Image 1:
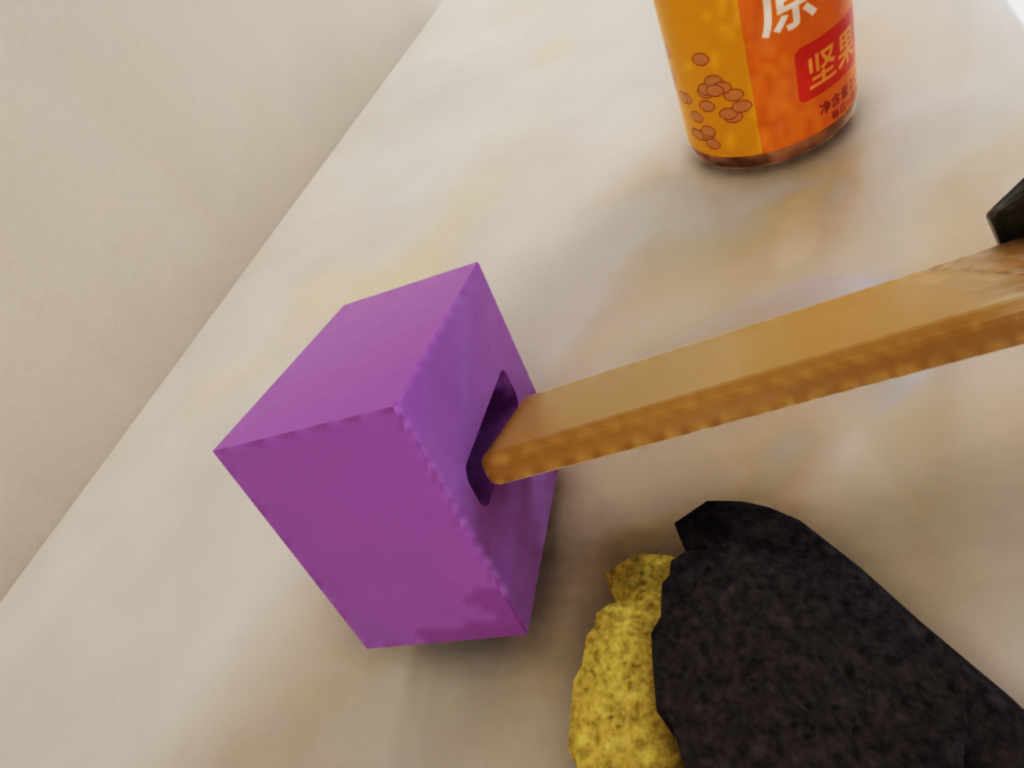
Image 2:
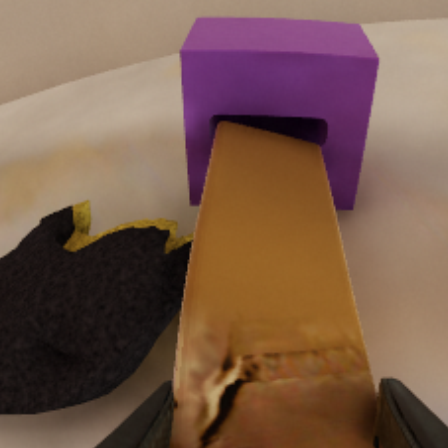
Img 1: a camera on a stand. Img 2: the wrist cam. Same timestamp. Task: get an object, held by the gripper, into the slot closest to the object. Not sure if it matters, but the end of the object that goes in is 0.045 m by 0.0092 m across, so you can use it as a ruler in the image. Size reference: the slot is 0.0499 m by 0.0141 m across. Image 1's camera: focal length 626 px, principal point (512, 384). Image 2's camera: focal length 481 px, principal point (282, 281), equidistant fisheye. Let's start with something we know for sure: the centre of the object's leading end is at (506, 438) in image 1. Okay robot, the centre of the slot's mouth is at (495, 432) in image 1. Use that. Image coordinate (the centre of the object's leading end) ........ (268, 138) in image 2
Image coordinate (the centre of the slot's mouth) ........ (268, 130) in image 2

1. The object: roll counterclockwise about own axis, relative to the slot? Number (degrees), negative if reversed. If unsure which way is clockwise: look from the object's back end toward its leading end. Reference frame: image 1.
-13.9
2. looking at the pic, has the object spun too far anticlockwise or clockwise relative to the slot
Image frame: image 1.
clockwise
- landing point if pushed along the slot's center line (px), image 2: (268, 136)
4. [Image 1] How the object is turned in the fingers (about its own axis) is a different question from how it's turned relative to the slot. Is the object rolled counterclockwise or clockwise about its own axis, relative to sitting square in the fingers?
clockwise
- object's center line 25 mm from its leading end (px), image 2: (269, 166)
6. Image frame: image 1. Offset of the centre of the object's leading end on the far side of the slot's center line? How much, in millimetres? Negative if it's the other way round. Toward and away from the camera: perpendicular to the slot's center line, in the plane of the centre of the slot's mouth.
1.7
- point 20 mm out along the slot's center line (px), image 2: (268, 154)
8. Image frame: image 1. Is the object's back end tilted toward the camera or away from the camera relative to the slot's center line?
toward
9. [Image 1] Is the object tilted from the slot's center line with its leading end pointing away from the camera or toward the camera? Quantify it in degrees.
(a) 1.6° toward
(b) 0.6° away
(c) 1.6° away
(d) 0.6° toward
c
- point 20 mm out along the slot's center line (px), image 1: (562, 417)
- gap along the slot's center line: 2.2 mm
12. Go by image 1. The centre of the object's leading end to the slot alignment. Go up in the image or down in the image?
up
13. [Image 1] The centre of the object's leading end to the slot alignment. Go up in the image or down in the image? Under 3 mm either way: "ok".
ok
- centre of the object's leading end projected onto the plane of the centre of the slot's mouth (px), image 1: (499, 439)
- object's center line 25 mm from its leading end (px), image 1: (588, 413)
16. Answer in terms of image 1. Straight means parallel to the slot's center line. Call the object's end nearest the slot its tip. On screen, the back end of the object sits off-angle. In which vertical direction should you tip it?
Down
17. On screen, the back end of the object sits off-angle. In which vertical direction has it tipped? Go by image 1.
Up
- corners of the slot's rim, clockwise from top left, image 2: (208, 114), (329, 118), (325, 147), (209, 143)
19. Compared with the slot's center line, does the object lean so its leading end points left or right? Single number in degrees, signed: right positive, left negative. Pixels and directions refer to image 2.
-1.3
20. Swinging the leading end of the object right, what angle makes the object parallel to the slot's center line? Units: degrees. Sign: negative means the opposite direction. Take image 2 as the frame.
1.3
